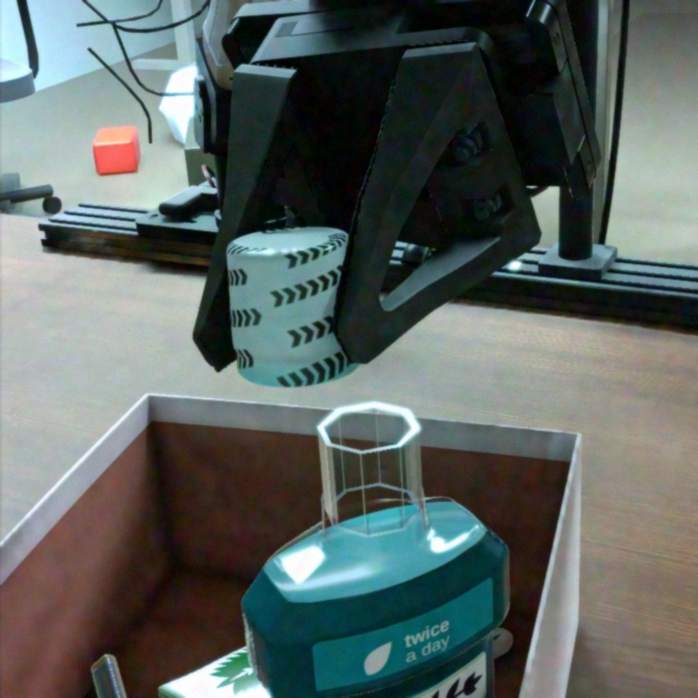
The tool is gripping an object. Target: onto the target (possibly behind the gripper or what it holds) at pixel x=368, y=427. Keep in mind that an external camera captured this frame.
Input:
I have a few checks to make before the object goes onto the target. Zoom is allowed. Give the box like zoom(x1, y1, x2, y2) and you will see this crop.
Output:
zoom(120, 150, 500, 530)
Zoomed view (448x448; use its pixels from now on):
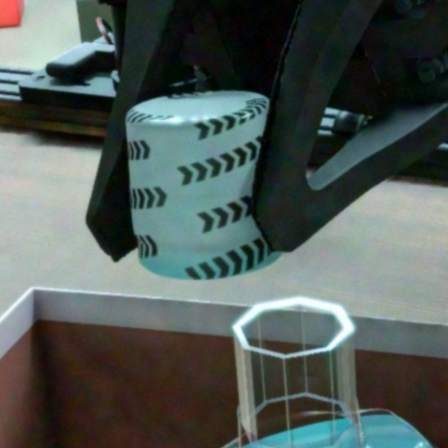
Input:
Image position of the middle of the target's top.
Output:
(292, 327)
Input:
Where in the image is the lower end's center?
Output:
(213, 256)
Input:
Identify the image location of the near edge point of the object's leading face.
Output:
(212, 281)
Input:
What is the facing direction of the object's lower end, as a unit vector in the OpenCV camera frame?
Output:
[0.08, 0.95, 0.30]
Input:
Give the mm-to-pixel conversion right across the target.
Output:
4.5
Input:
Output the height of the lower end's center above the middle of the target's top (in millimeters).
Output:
16.5 mm
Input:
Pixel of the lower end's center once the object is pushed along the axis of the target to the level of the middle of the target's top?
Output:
(219, 322)
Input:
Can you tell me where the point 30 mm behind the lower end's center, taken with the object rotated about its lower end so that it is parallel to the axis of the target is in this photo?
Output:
(201, 127)
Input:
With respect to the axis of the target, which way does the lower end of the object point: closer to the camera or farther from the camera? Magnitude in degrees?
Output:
closer, 8°
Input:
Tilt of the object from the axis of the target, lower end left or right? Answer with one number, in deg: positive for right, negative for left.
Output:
0
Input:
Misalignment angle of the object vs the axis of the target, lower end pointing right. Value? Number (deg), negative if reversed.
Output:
0
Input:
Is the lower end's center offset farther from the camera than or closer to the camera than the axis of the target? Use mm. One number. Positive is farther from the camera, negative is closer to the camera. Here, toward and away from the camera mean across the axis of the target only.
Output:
4.8
